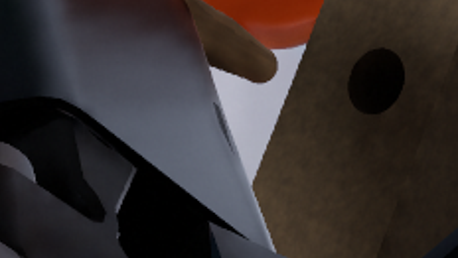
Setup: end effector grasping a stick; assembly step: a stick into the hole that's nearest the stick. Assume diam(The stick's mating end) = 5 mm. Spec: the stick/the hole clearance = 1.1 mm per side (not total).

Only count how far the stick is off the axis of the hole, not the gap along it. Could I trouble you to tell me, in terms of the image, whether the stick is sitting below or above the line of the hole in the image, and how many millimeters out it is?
Below, 3.4 mm

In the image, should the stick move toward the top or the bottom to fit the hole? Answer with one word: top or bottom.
top

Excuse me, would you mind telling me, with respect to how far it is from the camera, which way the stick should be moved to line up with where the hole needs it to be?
Farther from the camera

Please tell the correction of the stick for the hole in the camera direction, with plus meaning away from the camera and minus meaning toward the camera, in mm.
+1.0 mm

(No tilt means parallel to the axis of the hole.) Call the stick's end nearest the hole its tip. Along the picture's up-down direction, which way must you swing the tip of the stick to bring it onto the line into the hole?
Upward

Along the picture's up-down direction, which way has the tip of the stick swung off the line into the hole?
Downward
